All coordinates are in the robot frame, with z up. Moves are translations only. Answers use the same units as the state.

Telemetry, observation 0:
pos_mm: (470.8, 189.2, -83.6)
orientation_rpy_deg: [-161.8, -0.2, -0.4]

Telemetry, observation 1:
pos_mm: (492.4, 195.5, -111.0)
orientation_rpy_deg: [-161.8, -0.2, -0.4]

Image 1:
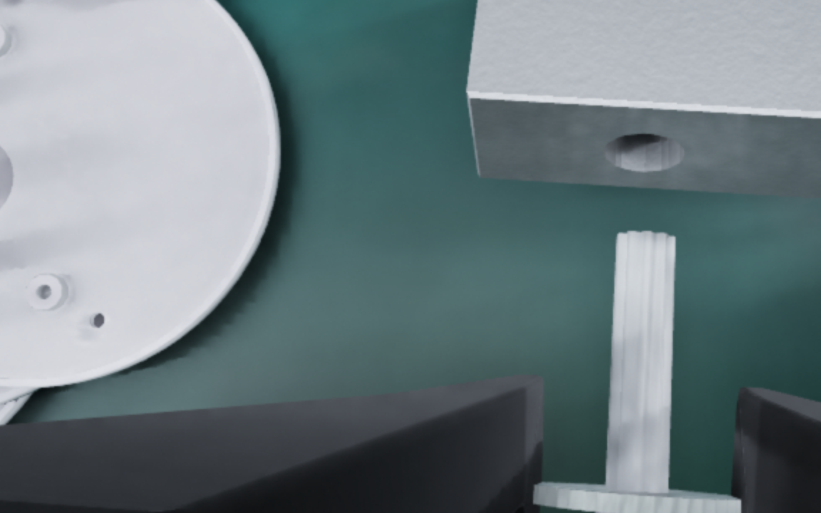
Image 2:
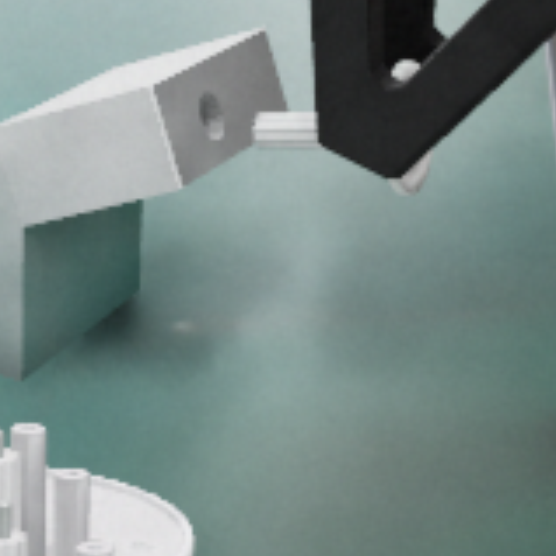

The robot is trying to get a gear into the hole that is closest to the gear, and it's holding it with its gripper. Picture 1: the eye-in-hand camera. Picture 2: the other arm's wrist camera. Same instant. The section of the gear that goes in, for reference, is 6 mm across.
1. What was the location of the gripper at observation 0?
(470.8, 189.2, -83.6)
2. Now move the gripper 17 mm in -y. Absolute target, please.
(492.4, 178.5, -111.0)
